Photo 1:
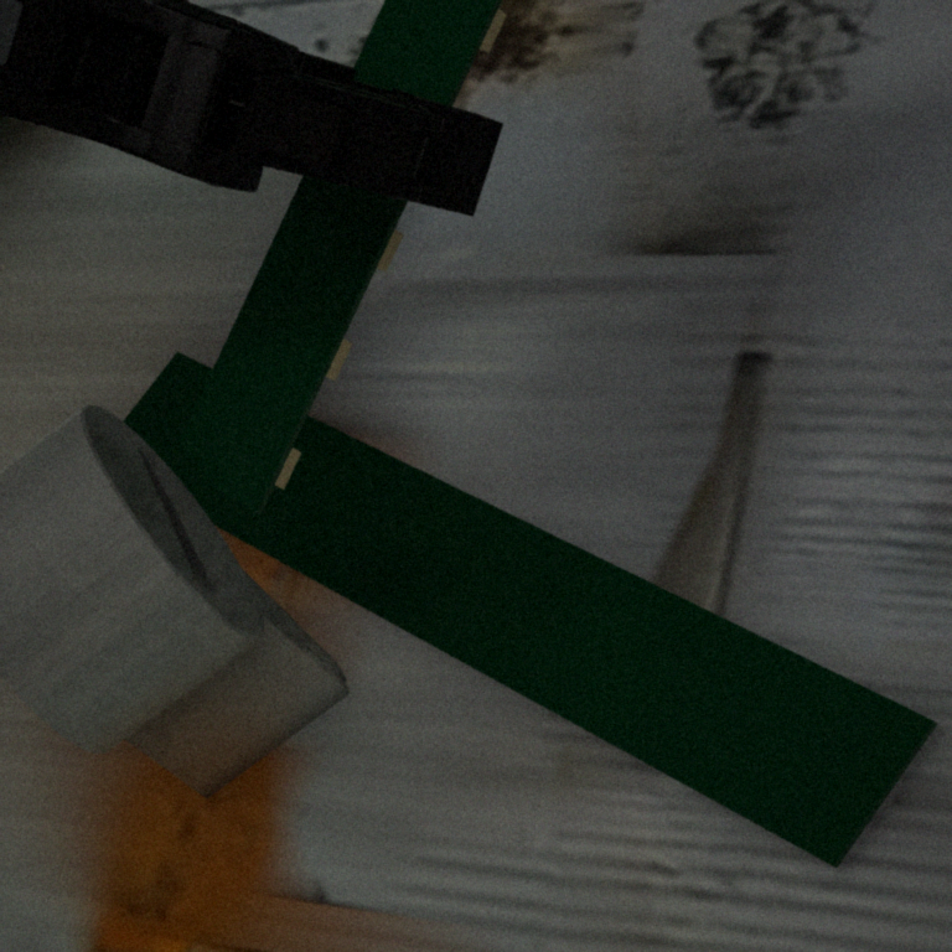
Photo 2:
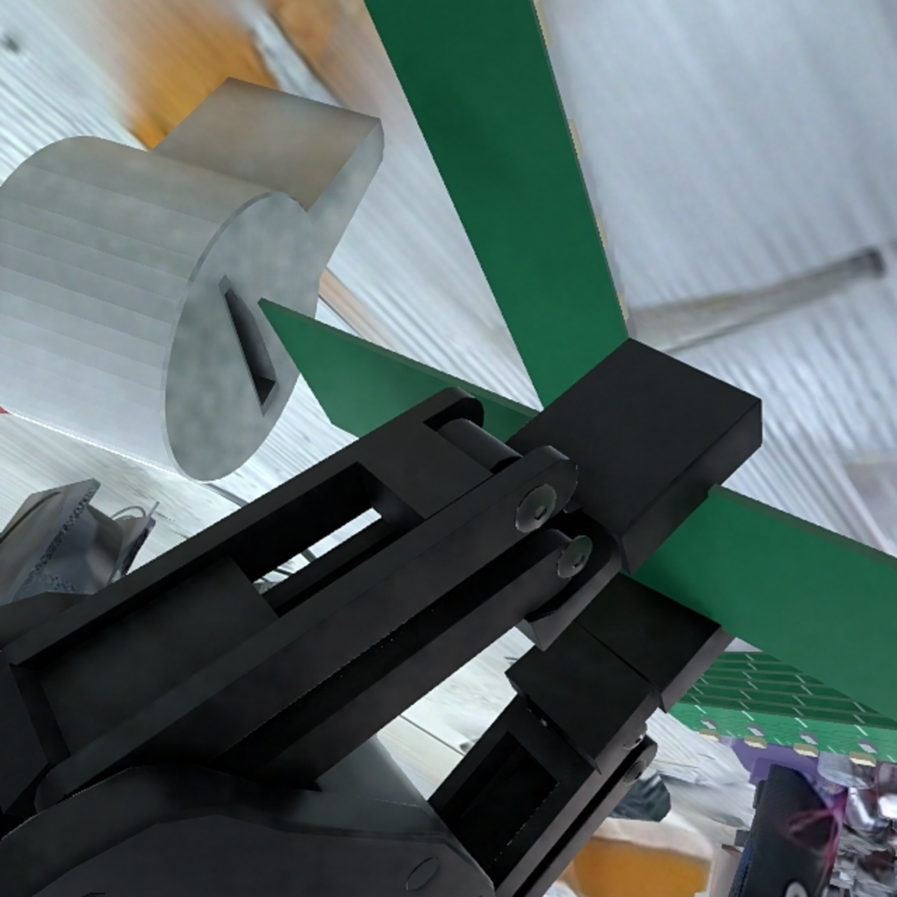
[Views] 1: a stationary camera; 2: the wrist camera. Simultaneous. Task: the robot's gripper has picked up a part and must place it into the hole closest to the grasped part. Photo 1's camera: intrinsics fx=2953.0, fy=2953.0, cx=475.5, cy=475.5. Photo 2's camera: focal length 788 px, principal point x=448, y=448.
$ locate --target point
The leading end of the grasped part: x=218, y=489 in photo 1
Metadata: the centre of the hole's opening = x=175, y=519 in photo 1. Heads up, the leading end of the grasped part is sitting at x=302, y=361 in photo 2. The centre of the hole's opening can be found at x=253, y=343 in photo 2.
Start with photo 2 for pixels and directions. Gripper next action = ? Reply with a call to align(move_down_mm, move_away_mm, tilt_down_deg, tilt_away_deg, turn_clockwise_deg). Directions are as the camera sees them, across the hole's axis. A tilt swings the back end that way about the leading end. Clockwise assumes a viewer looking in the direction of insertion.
align(-0.2, -0.3, -4, 28, 0)
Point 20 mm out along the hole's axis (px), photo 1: x=260, y=455
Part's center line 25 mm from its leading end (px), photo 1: x=275, y=367
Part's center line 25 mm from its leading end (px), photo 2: x=397, y=406
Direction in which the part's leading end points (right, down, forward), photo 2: [-0.72, -0.35, 0.60]
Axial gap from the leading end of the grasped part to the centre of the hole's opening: 9.9 mm
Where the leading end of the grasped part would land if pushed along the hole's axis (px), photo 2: x=253, y=345
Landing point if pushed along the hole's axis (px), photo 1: x=176, y=520
